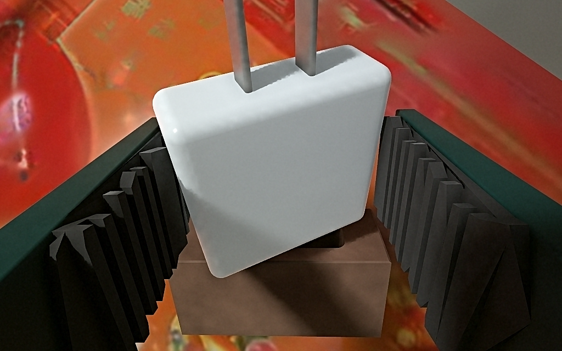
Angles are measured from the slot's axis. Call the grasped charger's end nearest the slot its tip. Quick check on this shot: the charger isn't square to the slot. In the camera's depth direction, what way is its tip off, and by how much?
Away from the camera, 16°
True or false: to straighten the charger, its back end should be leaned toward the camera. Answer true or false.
false
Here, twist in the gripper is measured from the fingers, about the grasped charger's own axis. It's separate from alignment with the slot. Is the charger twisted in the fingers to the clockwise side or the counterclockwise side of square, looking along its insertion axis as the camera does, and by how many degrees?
the counterclockwise side, 25 degrees
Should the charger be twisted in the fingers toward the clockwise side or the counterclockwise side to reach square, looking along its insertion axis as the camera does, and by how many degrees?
the clockwise side, 25 degrees
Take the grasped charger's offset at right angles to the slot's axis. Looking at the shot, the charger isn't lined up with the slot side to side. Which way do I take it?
Left
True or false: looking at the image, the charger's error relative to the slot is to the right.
True
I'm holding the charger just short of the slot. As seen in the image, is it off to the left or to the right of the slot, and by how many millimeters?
To the right, 3 mm
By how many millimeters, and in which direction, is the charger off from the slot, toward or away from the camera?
14 mm toward the camera
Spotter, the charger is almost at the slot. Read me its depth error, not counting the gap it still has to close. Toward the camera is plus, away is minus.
+14 mm
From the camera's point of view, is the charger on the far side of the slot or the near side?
The near side
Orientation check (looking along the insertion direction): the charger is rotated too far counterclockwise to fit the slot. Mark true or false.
True
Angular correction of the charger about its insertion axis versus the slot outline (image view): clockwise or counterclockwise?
clockwise
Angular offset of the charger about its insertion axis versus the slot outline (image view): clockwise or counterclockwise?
counterclockwise
